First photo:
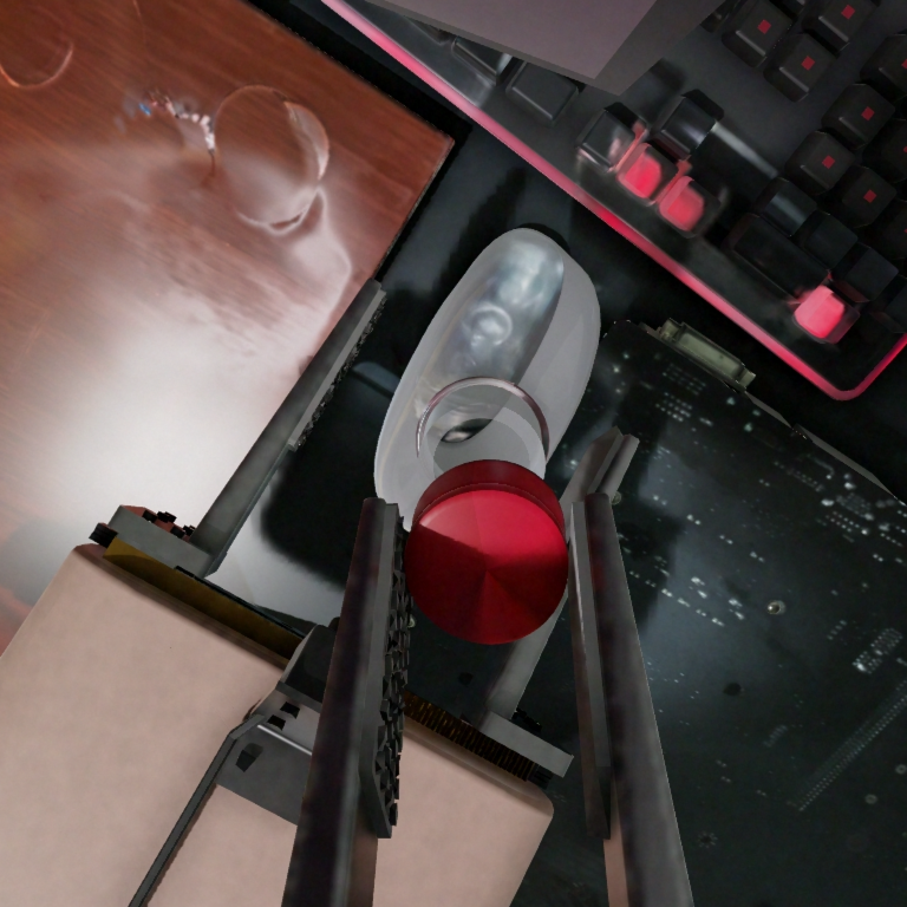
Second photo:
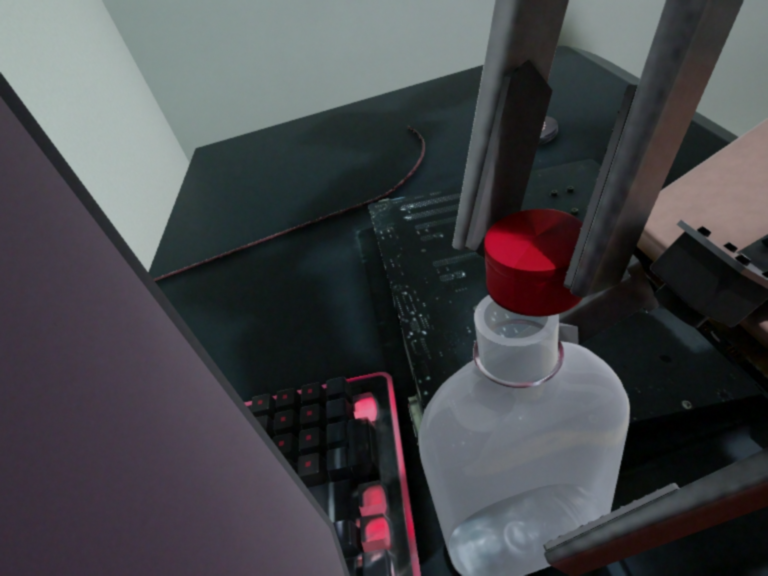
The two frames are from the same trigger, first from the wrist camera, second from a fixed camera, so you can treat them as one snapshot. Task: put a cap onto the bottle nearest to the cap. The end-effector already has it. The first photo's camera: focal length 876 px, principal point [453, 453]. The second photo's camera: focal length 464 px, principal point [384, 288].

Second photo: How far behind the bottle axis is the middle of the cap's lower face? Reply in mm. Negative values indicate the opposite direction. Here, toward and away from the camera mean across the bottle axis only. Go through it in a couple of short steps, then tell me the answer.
The second photo: leading end at [535, 281], bottle at [515, 315]
The first photo: leading end at [489, 533], bottle at [481, 465]
Let g be the gap along the axis, d the offset away from the second photo's camera, and s the offset to the right in the second photo
s ≈ 6.4 mm
In the second photo it looks 10.3 mm out along the axis: 0.7 g + 0.72 d - 0.02 s = 10.3
In the first photo it looks 2.1 mm across the axis (right is positive): 0.62 d - 0.79 s = 2.1
Solving: g = 3.0 mm, d = 11.5 mm
=> +11.5
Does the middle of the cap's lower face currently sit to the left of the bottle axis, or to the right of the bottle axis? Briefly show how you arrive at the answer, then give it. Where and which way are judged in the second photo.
Leading end at [535, 281], bottle at [515, 315]
Gap along the axis ≈ 3.3 mm
Pushed straight on, it lands at [535, 289]
Its miss has a component of 21.2 px to the right
Scale that way ≈ 3.33 px/mm
Offset = 21.2 / 3.33 = 6.4 mm
=> Right
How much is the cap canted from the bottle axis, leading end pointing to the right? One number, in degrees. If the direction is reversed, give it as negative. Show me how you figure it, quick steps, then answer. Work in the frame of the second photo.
Leading end at [535, 281]
10 mm back along its center line: [535, 257]
If it were straight, that would be at [535, 256]
The difference has a component of 0.6 px to the right
At about 3.49 px/mm, that's 0.6 / 3.49 = 0.2 mm
Its tail end leans asin(0.2 / 10) = 1° that way, so its leading end points to the left
=> -1
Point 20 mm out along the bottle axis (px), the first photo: [480, 498]
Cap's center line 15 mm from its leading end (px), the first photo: [487, 563]
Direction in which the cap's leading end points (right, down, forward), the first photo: [0.06, -0.27, 0.96]
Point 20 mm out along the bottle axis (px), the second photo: [512, 265]
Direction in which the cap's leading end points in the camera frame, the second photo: [0.21, 0.73, 0.66]
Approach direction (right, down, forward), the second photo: [0.22, 0.73, 0.64]
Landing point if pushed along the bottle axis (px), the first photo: [489, 527]
